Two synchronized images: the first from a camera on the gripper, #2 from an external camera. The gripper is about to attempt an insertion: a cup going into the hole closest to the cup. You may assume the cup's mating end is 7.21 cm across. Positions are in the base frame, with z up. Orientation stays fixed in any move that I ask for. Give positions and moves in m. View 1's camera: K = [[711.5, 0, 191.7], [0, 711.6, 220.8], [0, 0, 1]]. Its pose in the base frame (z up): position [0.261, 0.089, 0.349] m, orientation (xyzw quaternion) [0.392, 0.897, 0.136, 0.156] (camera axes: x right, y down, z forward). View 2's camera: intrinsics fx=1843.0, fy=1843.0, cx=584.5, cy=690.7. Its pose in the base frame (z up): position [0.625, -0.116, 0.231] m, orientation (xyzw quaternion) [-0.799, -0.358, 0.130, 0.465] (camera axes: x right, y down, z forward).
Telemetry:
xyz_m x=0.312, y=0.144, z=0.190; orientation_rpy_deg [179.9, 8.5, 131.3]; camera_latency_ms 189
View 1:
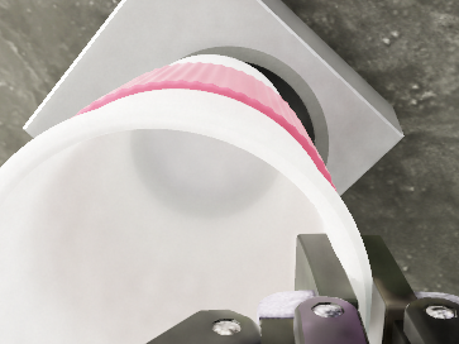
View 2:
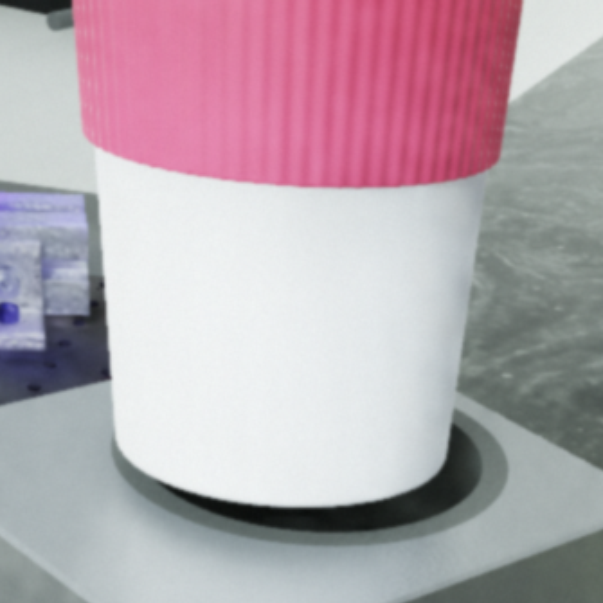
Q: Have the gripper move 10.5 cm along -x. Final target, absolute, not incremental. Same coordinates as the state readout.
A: x=0.207, y=0.144, z=0.190
